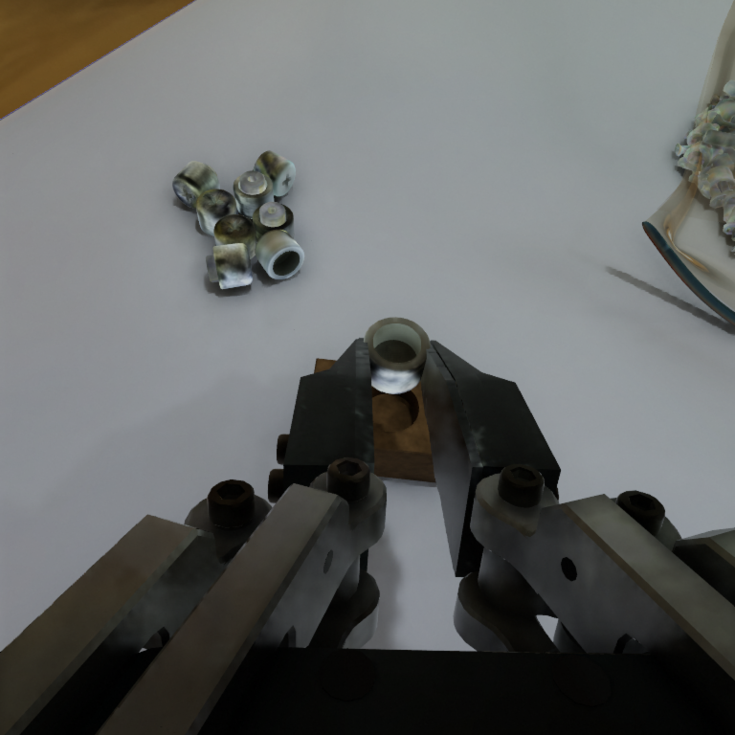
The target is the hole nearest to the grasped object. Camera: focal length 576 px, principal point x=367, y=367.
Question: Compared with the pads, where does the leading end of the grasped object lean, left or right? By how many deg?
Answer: 0 deg

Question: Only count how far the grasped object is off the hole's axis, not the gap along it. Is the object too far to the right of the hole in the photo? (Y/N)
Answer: N

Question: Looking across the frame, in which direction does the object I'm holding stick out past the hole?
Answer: To the left.

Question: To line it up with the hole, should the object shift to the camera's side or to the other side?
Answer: the other side

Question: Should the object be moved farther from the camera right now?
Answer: Yes

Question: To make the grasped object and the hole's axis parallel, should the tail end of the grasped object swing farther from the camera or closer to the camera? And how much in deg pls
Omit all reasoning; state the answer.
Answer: 1 deg closer
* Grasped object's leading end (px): x=392, y=370
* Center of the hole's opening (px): x=390, y=406
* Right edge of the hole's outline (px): x=418, y=412
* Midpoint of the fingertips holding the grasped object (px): x=393, y=348
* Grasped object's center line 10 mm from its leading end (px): x=396, y=346
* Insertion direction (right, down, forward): [-0.07, 0.53, 0.85]

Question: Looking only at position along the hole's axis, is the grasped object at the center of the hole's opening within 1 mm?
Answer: No
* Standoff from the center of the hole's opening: 26.7 mm
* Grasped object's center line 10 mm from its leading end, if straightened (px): x=396, y=347
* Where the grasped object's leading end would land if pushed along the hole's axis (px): x=382, y=421
